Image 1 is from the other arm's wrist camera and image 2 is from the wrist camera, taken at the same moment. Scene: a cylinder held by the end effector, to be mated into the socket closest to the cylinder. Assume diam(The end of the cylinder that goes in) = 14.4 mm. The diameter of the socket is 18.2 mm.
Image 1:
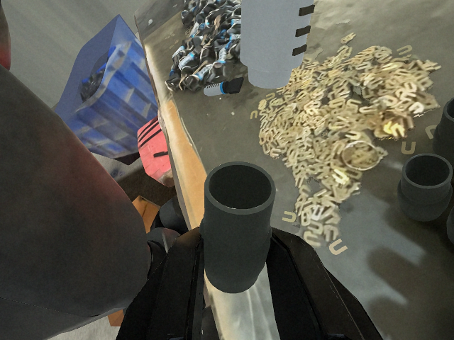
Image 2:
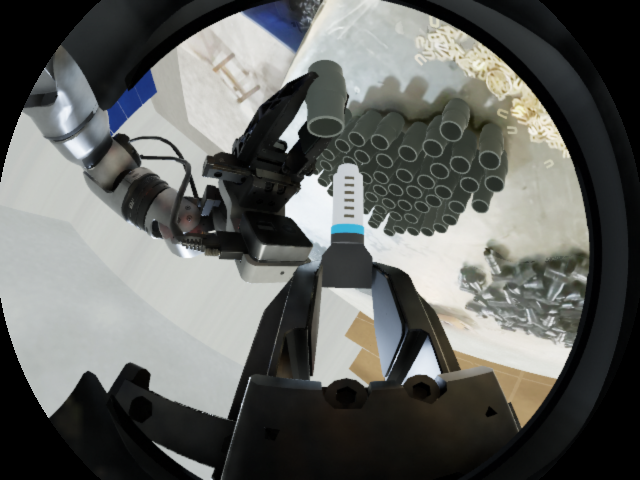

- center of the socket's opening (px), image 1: [240, 183]
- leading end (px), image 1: [268, 79]
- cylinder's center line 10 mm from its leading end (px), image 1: [273, 36]
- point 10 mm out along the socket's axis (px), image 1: [242, 156]
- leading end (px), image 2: [348, 167]
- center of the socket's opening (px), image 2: [325, 128]
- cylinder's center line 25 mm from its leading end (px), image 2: [347, 216]
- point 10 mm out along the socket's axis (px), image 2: [325, 142]
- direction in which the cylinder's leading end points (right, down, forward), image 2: [0.04, -0.99, 0.13]
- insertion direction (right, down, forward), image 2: [0.00, -0.99, 0.13]
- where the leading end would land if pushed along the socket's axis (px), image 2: [345, 125]
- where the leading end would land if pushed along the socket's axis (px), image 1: [257, 162]
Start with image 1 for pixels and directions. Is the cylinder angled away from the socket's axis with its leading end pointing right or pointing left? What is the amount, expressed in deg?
2° right
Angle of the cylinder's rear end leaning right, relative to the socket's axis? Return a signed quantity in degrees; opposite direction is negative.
-2
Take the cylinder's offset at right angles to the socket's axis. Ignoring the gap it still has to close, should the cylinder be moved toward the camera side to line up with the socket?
Yes
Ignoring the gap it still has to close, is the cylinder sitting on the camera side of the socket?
No
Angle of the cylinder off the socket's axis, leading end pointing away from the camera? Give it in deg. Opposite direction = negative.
1
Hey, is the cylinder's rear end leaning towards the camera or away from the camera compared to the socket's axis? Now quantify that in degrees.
1° towards
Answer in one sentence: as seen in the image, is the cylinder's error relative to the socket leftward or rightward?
Its error is rightward.
